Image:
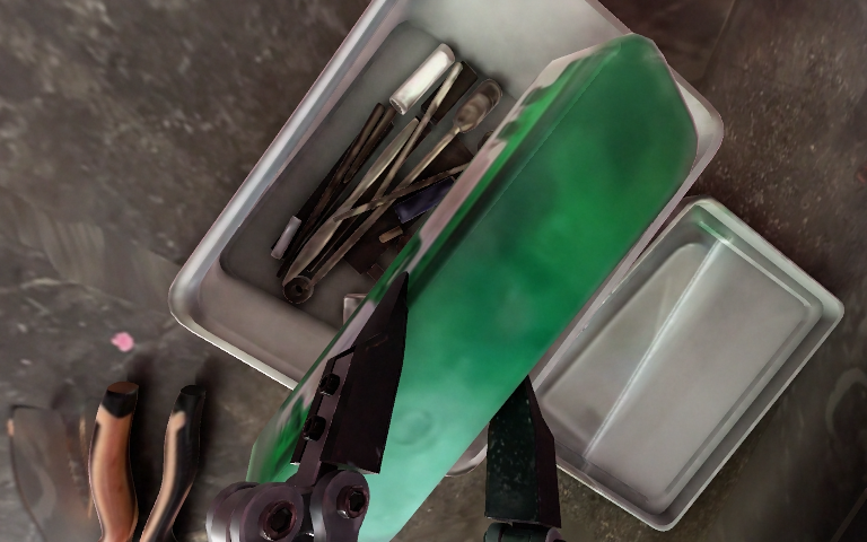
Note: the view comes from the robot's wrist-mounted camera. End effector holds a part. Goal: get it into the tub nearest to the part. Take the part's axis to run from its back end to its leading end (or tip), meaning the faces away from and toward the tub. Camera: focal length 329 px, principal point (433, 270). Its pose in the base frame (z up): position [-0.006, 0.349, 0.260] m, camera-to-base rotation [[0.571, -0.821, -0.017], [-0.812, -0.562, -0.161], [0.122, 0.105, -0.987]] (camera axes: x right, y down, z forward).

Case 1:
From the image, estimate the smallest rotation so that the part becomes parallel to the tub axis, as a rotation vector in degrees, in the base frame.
[-18, 5, 0]

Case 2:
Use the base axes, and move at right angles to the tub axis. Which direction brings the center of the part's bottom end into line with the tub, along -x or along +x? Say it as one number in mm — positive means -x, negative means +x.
-39

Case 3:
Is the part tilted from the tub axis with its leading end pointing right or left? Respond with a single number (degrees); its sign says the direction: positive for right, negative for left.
-12

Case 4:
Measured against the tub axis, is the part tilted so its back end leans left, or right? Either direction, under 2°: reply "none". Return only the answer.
right

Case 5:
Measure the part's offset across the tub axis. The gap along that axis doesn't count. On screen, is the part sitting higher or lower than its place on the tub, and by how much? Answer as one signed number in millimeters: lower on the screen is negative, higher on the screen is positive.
-38 mm

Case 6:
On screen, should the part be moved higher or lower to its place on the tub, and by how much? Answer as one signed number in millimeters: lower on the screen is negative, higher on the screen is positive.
+38 mm

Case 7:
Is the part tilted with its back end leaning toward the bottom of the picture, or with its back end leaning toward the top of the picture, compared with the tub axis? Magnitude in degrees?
14° down

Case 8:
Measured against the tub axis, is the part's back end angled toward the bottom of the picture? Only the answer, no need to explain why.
yes

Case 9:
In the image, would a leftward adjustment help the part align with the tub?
No

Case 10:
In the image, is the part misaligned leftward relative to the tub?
Yes

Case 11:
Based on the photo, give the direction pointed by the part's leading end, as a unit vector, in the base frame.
[0.08, 0.31, -0.95]

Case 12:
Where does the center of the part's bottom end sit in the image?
(442, 295)

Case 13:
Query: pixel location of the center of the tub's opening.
(460, 212)

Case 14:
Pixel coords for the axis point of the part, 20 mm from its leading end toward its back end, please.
(460, 316)

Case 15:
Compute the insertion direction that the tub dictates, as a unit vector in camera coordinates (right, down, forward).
[-0.12, -0.11, 0.99]

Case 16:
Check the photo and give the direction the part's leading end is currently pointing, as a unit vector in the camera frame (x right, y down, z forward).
[-0.32, -0.34, 0.89]

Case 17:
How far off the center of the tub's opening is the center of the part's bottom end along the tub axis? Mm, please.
Can't tell exactly from nearly end-on: about 26 to 44 mm. A look from the side would help.

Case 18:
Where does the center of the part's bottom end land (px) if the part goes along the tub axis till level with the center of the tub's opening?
(434, 285)
